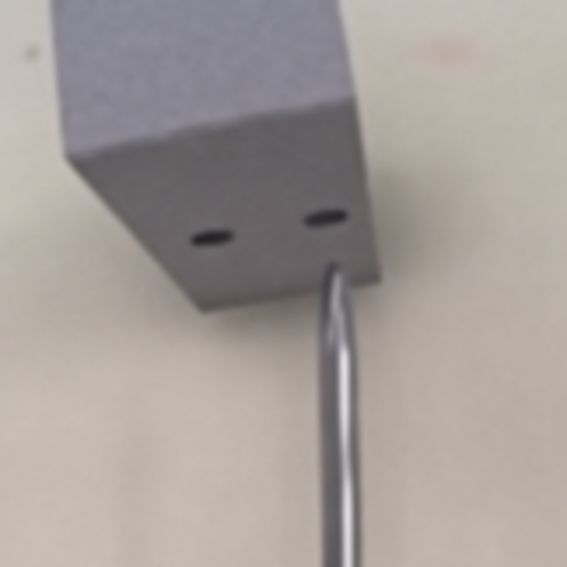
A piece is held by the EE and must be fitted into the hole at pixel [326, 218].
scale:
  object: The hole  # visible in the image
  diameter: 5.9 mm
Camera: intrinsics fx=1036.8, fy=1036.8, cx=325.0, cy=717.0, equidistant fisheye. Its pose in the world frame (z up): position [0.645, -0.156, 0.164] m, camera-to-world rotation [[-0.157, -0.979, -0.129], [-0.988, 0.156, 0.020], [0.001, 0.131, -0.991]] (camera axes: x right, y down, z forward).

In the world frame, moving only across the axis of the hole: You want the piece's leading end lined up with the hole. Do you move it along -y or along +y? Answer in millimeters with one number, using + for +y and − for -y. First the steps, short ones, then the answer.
Move right ≈ -0.2 mm, along [-0.01, -1.00, 0.05]
Move farther from the camera ≈ 9.3 mm, along [0.00, -0.05, -1.00]
y: -0.2 × -1.0 + 9.3 × -0.05 = -0.3 mm
Answer: -0.3
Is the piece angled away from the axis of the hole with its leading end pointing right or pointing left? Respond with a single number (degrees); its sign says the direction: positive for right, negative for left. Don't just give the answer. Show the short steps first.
Leading end at (335, 264)
20 mm back along its center line: (339, 430)
If it were straight, that would be at (360, 428)
The difference has a component of 21.4 px left
At about 8.8 px/mm, that's 21.4 / 8.8 = 2.4 mm
Its tail end leans asin(2.4 / 20) = 7° that way, so its leading end points right
Answer: +7
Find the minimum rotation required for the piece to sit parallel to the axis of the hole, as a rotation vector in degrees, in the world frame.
[0, 0, 7]
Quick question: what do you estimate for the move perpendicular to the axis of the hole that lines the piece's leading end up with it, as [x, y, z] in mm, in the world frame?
[0.0, -0.3, -9.3]
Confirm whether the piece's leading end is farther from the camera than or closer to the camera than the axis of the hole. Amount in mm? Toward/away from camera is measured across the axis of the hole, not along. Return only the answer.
closer, 9.3 mm
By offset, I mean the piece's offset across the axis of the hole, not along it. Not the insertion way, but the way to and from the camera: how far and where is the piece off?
9.3 mm too close to the camera
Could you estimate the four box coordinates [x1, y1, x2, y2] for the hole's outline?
[302, 209, 349, 226]
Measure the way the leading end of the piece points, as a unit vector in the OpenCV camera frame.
[-0.02, -0.99, -0.13]
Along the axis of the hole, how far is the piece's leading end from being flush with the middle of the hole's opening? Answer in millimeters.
9.3 mm
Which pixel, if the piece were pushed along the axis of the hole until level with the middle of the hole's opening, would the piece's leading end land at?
(323, 192)
